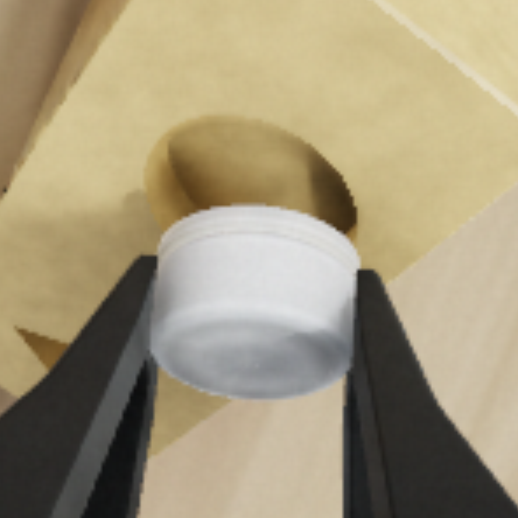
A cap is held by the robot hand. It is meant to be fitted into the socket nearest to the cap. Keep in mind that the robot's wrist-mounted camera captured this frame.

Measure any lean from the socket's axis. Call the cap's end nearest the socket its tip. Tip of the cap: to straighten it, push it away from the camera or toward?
Away
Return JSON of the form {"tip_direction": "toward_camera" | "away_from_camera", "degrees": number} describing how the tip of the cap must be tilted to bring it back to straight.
{"tip_direction": "away_from_camera", "degrees": 8}
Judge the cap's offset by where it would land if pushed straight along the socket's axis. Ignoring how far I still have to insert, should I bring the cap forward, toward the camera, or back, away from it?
I should bring it forward.
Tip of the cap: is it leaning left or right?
Left.
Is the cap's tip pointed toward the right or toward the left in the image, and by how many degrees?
Toward the left, 16°
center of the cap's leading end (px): [258, 264]
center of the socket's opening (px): [248, 207]
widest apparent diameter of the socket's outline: 224 px
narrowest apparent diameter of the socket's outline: 158 px
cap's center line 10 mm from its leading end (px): [253, 323]
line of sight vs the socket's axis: 45 degrees
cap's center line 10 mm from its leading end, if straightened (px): [236, 312]
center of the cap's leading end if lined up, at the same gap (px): [232, 238]
